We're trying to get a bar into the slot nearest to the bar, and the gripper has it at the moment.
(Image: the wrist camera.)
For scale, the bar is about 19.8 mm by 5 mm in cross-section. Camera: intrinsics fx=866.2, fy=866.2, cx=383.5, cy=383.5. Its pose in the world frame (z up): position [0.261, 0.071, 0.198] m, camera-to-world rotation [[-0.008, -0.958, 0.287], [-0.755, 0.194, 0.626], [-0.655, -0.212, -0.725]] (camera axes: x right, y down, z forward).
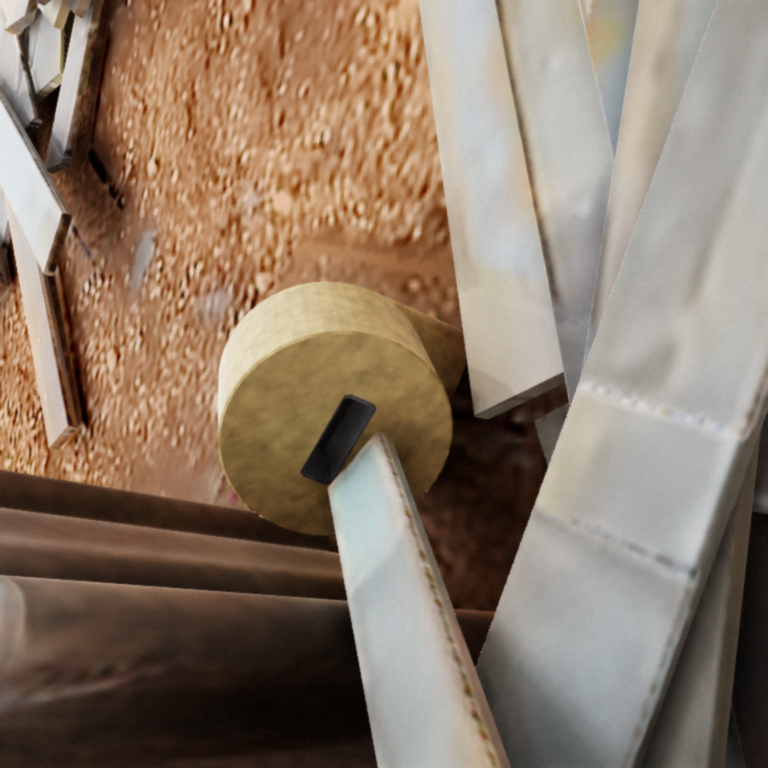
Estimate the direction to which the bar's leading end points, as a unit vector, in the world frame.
[0.62, 0.61, -0.49]

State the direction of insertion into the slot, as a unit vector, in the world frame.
[0.68, 0.59, -0.44]

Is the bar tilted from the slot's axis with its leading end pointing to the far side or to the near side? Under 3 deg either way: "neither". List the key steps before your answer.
If it were straight, the bar would be seen about 33° from end-on
It's seen about 28° from end-on
Its tail end leans 33 - 28 = 5° to the near side, so its leading end points to the far side
=> Far side

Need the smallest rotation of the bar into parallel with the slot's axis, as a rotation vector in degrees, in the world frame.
[1, -4, -3]

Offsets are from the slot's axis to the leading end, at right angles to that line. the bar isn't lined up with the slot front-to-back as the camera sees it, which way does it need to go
forward, toward the camera

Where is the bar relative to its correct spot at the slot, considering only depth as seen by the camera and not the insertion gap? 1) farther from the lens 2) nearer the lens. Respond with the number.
1

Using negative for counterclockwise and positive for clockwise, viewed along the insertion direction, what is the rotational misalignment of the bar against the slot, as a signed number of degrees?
+12°
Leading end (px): (359, 465)
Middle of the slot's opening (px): (338, 440)
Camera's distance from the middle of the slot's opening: 20.9 cm
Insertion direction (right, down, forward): [-0.16, -0.45, 0.88]
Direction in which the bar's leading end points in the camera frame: [-0.15, -0.37, 0.92]
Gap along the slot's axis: 4.3 mm
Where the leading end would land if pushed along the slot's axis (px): (357, 456)
